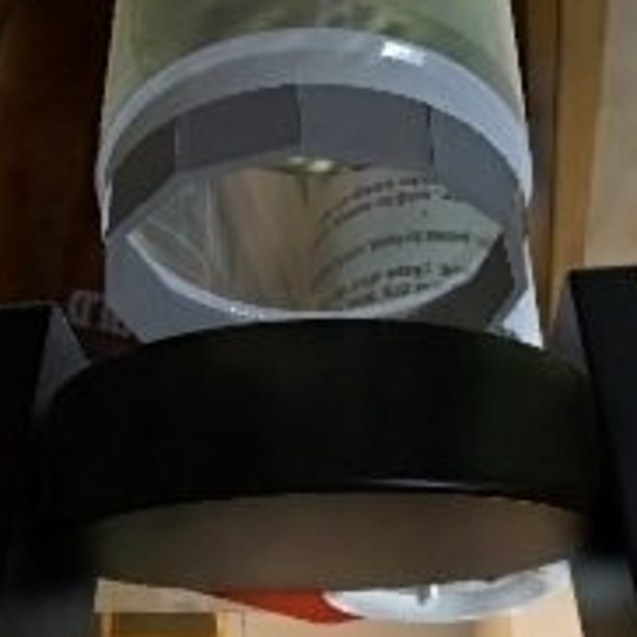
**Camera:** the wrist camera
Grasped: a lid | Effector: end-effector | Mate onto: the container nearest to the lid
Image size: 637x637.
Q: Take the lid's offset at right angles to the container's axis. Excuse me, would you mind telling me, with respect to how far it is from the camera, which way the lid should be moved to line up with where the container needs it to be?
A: Farther from the camera
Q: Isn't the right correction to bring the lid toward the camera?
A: No
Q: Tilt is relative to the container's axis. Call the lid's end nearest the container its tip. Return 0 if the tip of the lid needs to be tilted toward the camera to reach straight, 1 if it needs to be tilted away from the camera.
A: 1
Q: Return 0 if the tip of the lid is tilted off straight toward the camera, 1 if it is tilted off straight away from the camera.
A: 0
